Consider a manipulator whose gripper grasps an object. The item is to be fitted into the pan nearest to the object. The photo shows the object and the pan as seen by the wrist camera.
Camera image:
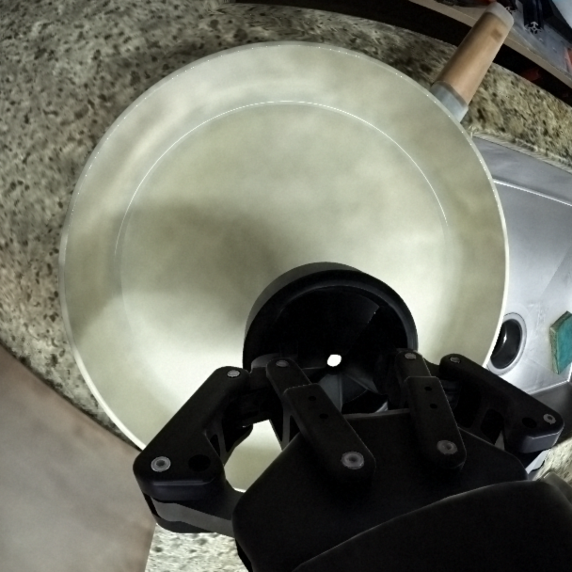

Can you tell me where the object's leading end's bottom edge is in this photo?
(318, 408)
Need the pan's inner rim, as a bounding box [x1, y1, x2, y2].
[65, 47, 505, 492]
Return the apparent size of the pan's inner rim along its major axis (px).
450
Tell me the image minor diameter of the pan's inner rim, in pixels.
437
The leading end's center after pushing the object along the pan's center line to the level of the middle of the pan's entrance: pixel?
(320, 337)
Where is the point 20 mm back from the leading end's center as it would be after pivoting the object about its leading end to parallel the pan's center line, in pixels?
(335, 352)
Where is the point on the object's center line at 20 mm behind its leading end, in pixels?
(331, 354)
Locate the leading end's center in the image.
(323, 340)
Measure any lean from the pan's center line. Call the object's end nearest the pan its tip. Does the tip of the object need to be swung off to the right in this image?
No.
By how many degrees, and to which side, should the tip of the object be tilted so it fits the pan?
6° to the left
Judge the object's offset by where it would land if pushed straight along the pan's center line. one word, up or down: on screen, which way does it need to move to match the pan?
up
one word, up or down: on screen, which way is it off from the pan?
down
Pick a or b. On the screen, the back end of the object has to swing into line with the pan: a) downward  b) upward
b
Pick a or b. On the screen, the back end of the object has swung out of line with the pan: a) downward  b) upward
a
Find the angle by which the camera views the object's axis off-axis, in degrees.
23
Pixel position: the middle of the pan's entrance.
(323, 288)
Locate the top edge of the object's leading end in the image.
(326, 261)
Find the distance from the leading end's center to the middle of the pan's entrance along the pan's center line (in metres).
0.0048
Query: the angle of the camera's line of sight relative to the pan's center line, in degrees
20
